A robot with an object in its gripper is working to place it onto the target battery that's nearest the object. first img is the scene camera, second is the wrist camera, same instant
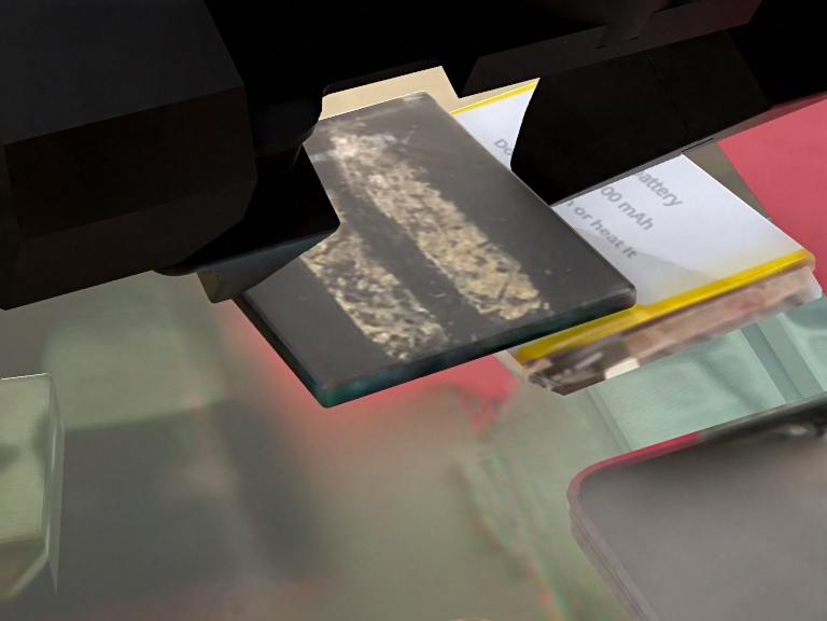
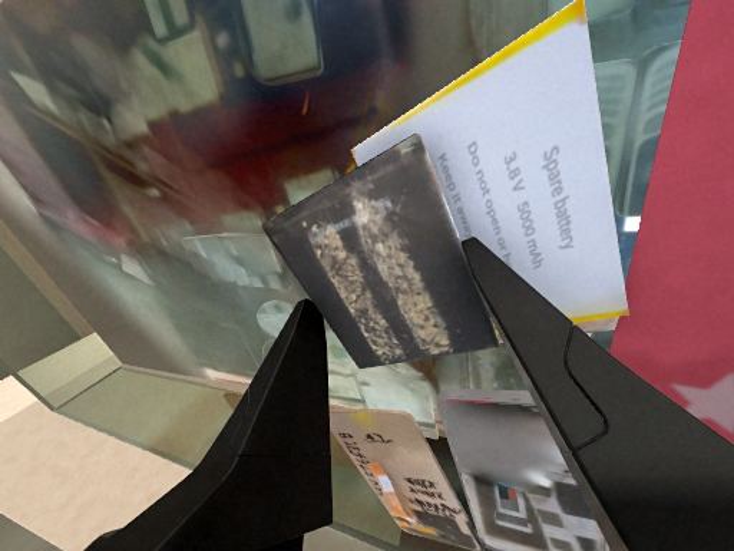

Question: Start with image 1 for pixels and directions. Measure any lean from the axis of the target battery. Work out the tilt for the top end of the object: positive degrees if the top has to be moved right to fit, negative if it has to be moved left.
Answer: -4°
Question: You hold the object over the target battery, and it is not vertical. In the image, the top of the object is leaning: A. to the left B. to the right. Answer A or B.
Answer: B
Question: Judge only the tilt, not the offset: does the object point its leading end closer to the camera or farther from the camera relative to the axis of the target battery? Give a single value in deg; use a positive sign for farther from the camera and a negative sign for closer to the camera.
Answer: +1
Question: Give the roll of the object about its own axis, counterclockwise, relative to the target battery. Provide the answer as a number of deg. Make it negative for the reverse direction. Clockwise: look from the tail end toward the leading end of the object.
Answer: 0
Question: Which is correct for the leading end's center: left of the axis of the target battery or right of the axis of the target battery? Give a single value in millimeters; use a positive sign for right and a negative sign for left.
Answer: -32
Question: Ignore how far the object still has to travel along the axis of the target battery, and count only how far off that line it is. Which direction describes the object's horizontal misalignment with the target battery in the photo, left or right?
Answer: Left
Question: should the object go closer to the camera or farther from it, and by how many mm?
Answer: farther from the camera, 20 mm
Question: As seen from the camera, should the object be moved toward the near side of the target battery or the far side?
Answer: far
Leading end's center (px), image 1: (378, 246)
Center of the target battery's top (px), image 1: (550, 203)
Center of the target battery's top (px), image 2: (485, 229)
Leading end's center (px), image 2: (382, 280)
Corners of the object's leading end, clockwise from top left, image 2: (266, 222), (419, 129), (499, 339), (361, 363)
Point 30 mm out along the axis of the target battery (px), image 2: (497, 271)
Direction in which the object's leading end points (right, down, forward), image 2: [0.25, -0.48, 0.84]
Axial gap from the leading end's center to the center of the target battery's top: 7 mm
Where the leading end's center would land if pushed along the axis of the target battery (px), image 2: (386, 272)
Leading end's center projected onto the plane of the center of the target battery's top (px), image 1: (381, 277)
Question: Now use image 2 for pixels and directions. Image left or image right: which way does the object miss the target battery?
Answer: Image left
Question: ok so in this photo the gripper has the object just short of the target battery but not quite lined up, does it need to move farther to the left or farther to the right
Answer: farther to the right
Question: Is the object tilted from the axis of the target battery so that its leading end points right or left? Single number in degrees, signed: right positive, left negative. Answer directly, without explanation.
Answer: -4
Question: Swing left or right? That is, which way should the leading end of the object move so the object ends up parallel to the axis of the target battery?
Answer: Right
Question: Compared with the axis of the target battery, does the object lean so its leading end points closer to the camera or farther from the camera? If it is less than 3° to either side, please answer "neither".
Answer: neither
